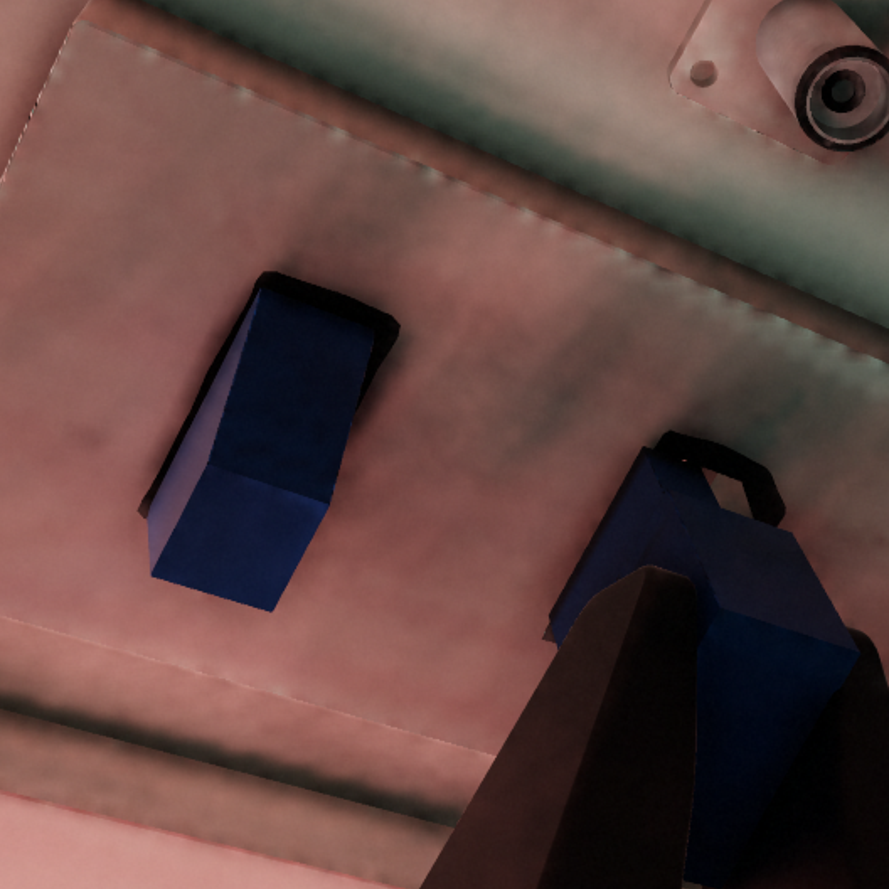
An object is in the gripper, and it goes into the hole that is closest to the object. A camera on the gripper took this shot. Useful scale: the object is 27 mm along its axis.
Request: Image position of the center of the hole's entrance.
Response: [676, 559]
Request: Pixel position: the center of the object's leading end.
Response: [639, 546]
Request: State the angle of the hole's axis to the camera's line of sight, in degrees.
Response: 37°
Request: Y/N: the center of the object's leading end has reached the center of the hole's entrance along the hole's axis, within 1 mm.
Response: Yes
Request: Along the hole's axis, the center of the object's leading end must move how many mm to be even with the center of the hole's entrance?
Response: 1.0 mm
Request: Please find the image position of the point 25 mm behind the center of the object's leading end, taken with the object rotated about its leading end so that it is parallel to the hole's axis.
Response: [685, 752]
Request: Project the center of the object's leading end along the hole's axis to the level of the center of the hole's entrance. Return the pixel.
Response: [638, 540]
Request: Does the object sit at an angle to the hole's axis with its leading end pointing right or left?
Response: Left
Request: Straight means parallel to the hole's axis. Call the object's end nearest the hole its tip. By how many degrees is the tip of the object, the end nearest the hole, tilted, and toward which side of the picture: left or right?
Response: 5° to the left
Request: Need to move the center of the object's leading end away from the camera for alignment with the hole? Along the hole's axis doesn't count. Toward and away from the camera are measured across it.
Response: Yes
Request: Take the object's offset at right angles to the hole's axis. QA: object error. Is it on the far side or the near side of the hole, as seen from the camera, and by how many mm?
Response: Near side, 3.0 mm
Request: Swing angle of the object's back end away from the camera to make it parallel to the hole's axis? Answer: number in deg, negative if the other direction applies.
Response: 2
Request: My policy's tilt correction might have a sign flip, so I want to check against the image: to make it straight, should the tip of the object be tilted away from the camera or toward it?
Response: The tip should be tilted toward the camera.
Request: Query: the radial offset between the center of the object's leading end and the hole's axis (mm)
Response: 4.1 mm
